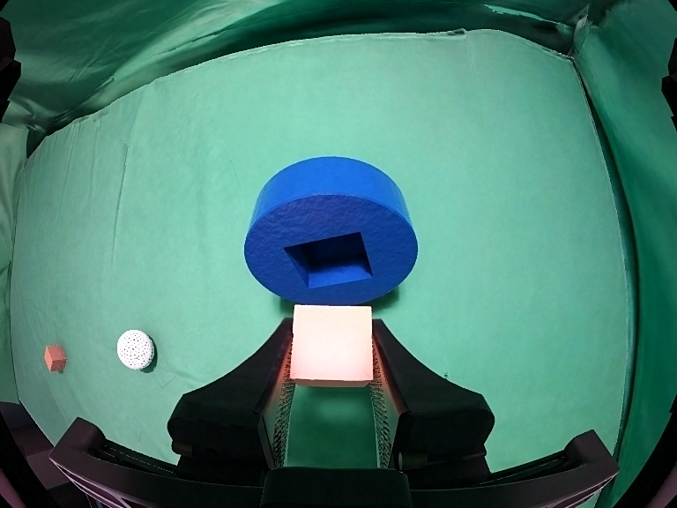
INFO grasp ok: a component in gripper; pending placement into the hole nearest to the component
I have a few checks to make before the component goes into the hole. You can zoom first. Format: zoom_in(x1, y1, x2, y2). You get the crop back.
zoom_in(180, 170, 450, 440)
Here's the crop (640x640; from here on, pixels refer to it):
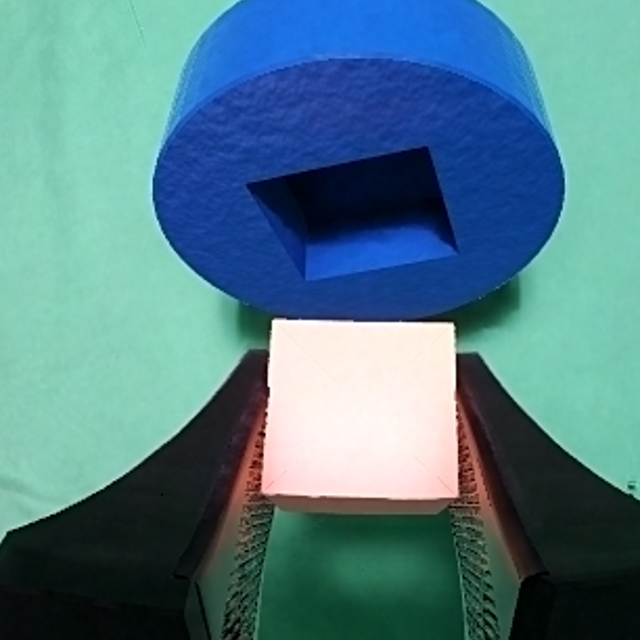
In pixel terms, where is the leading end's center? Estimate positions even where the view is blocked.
(362, 349)
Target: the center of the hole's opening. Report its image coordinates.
(359, 221)
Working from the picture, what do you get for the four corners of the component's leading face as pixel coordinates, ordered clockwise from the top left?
(272, 318), (454, 322), (435, 373), (288, 370)
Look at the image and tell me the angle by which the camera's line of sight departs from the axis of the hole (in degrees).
51 deg
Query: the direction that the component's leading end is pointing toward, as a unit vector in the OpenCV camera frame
[0.01, -0.85, 0.52]
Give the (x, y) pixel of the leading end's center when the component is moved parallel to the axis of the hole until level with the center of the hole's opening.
(360, 231)
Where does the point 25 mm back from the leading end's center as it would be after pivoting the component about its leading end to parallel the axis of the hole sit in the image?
(365, 476)
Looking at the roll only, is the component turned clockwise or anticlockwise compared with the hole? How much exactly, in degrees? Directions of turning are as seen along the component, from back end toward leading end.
clockwise, 16 deg
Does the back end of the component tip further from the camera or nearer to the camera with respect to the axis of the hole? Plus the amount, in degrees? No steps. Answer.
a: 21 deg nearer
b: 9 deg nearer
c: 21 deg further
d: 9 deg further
d
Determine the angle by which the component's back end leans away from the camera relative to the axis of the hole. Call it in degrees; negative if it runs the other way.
+9
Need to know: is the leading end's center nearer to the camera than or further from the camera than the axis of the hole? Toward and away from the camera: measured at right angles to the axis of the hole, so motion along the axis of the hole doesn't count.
further
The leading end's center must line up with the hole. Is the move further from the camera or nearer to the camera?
nearer
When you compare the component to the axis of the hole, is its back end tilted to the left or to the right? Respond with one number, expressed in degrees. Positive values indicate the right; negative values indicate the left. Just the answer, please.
-2
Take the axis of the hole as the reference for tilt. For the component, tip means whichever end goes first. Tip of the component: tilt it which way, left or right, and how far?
2° to the left
